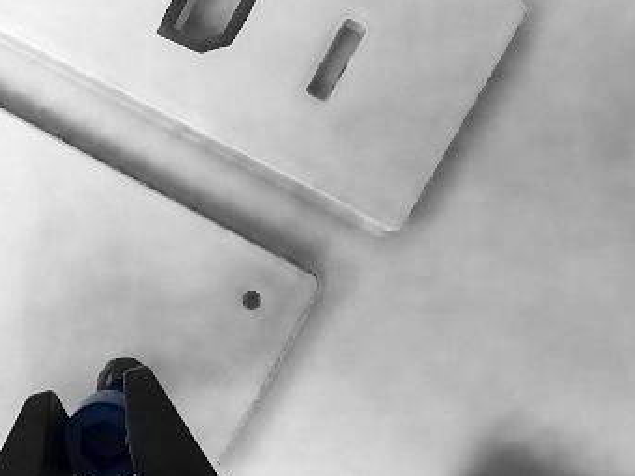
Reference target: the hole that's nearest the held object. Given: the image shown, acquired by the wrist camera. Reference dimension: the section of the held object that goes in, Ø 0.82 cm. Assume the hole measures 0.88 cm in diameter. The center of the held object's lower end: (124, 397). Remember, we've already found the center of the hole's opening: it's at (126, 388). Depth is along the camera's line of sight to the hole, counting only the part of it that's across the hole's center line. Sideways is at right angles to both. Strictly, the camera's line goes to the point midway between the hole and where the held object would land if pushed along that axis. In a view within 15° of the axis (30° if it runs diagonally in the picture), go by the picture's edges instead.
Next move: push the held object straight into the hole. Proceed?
Yes. It's lined up and straight, so push it straight in.
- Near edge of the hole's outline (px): (134, 368)
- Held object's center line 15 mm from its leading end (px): (114, 419)
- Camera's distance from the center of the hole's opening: 12.5 cm
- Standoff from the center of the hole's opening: 0.6 cm
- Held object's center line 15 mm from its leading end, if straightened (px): (115, 421)
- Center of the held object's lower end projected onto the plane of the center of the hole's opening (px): (127, 388)
